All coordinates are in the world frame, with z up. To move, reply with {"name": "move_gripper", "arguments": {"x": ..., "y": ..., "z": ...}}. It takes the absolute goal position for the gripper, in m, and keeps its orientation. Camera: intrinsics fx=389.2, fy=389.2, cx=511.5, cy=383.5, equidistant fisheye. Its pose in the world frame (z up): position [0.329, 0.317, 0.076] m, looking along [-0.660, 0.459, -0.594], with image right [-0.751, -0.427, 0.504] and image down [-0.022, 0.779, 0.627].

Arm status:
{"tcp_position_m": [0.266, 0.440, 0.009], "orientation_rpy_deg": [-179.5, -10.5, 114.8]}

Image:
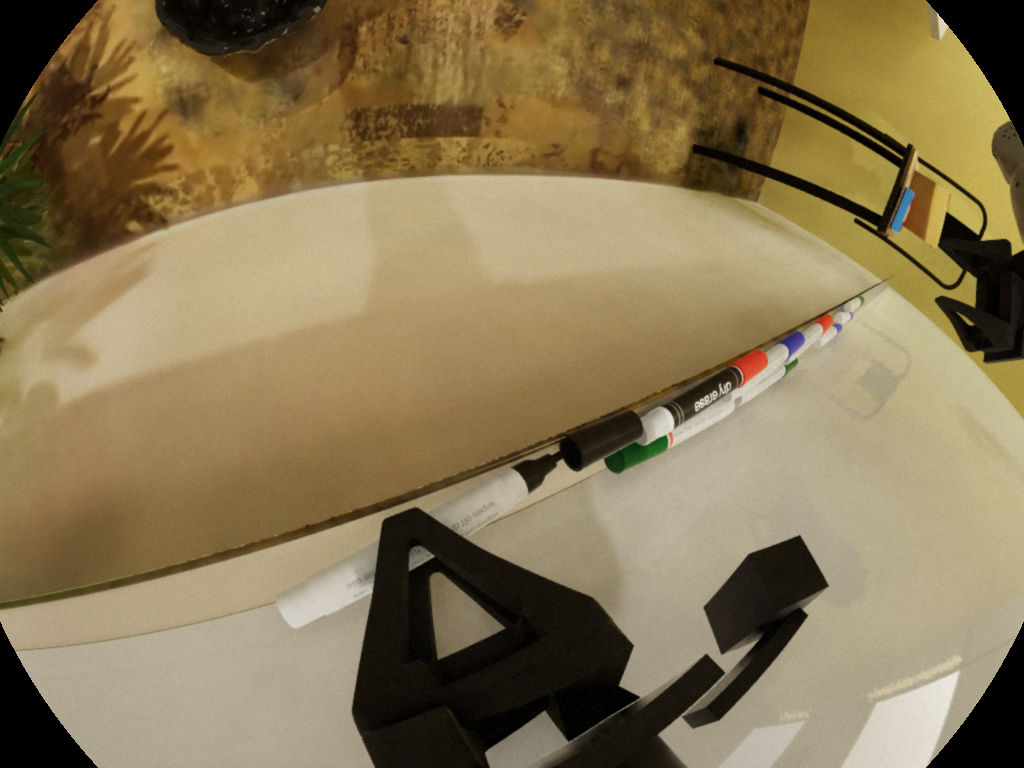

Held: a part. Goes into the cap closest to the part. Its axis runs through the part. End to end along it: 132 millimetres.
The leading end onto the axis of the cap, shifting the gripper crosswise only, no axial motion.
{"name": "move_gripper", "arguments": {"x": 0.267, "y": 0.438, "z": 0.012}}
